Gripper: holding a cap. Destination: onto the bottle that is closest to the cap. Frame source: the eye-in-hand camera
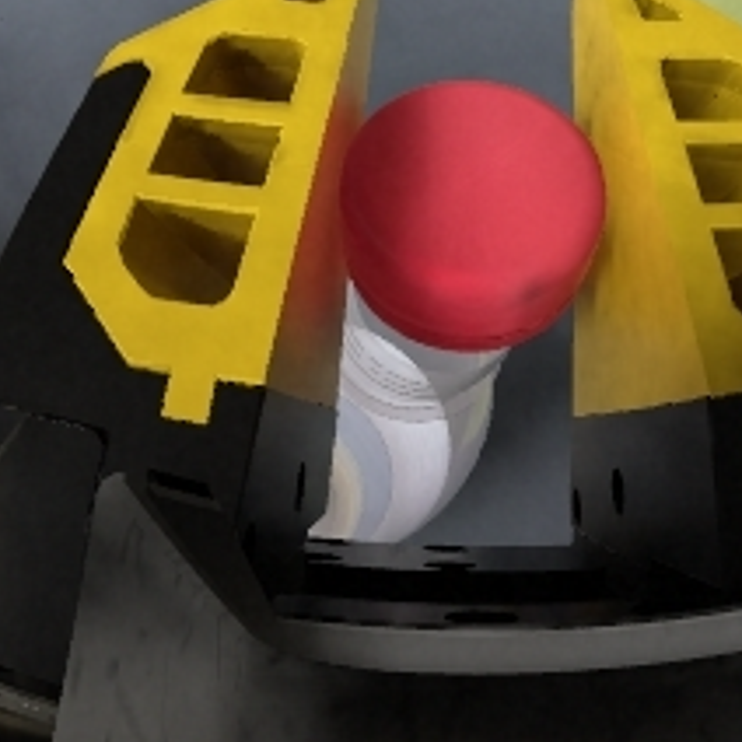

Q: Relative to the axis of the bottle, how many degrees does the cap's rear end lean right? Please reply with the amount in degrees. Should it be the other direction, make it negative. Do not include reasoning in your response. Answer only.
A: -15
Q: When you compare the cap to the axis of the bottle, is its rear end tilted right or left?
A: Left
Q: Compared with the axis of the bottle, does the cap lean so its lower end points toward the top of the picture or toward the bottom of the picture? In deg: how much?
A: Down, 1°
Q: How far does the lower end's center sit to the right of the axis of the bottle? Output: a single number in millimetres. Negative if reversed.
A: -2.7
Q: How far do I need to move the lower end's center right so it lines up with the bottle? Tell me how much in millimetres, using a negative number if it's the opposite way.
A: 2.7
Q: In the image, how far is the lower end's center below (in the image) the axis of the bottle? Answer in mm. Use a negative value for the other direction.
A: 2.2
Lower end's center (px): [465, 244]
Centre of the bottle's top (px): [434, 299]
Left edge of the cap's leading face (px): [344, 237]
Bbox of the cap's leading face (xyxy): [344, 149, 584, 354]
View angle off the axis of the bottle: 29°
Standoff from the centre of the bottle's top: 22.8 mm
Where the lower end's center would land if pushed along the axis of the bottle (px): [416, 309]
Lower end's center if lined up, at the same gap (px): [485, 233]
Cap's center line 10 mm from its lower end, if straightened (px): [492, 207]
